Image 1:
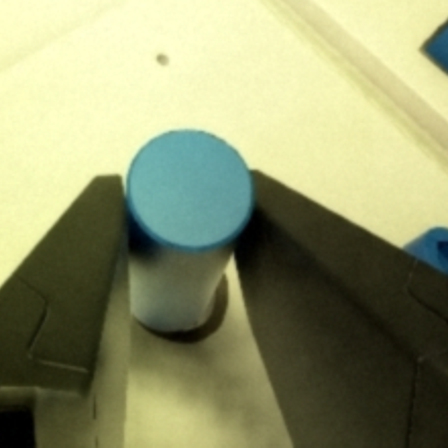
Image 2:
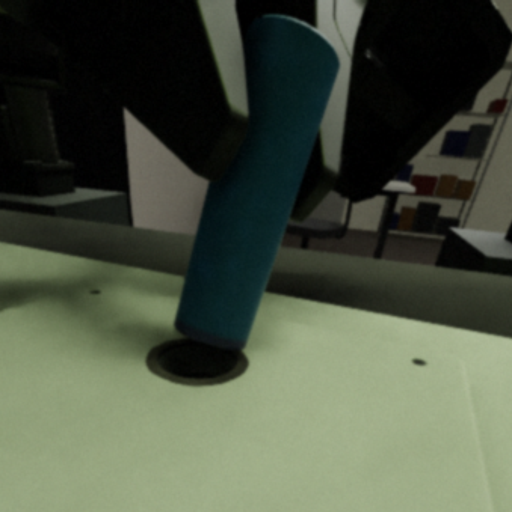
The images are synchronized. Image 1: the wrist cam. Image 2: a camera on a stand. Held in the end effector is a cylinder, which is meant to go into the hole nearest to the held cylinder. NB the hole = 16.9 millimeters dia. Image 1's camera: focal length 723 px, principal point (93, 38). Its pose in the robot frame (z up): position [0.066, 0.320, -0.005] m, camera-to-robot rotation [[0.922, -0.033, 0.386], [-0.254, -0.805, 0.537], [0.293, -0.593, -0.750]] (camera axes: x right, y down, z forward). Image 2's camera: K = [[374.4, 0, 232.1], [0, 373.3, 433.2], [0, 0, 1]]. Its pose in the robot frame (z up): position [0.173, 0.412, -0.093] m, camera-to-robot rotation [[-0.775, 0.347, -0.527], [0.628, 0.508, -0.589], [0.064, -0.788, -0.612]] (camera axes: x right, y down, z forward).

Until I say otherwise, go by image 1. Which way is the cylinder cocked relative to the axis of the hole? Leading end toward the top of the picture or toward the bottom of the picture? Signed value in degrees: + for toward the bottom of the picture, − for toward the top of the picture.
-6
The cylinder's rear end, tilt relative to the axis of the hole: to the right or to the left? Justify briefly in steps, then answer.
Leading end at (166, 285)
30 mm back along its center line: (178, 234)
If it were straight, that would be at (239, 217)
The difference has a component of 58.8 px to the left
At about 6.23 px/mm, that's 58.8 / 6.23 = 9.4 mm
Its rear end leans asin(9.4 / 30) = 18° that way, so its leading end points to the right
Answer: left
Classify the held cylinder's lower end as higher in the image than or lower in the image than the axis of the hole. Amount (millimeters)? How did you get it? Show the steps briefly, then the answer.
Leading end at (166, 285), hole at (175, 282)
Gap along the axis ≈ 3.6 mm
Pushed straight in, it lands at (159, 292)
Its miss has a component of 11.0 px toward the bottom of the picture
Scale that way ≈ 5.37 px/mm
Offset = 11.0 / 5.37 = 2.0 mm
Answer: 2.0 mm lower
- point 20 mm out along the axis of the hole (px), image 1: (220, 242)
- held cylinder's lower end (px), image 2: (209, 337)
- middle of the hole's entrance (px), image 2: (197, 358)
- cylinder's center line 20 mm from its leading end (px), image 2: (238, 238)
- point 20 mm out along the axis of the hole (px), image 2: (198, 258)
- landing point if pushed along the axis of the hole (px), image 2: (209, 352)
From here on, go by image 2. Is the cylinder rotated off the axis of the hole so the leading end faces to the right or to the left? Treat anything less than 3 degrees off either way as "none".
left
